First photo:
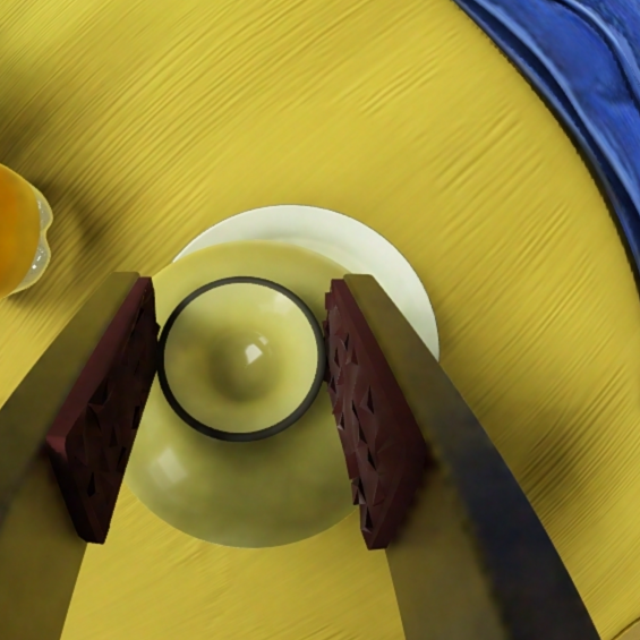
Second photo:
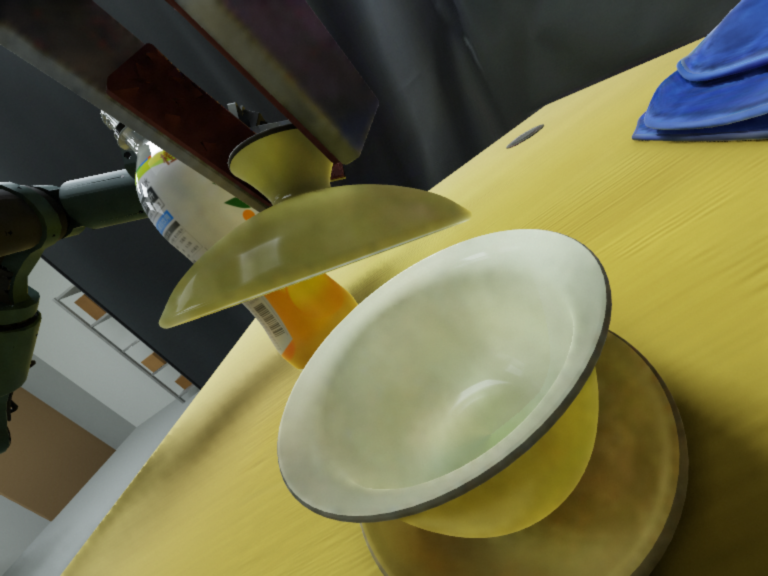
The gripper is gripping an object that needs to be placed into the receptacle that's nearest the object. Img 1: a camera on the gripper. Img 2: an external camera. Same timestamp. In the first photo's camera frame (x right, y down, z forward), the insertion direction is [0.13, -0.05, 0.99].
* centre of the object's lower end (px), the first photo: [250, 386]
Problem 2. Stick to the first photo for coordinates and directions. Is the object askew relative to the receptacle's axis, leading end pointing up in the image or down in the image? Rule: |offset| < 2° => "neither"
down
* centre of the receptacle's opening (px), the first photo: [289, 359]
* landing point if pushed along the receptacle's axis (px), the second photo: [385, 337]
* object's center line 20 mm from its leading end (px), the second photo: [302, 196]
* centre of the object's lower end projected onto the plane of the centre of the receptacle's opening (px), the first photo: [260, 368]
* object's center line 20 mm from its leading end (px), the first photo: [244, 368]
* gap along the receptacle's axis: 25 mm
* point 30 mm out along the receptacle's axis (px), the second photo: [342, 239]
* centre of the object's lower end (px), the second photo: [330, 270]
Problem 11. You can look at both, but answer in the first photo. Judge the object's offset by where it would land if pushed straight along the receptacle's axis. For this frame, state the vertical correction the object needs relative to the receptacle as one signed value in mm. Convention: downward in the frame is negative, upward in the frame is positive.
+3 mm
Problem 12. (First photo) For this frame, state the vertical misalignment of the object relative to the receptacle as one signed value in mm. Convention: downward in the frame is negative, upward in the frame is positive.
-3 mm
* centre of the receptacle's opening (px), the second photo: [410, 327]
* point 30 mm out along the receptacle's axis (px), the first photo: [286, 378]
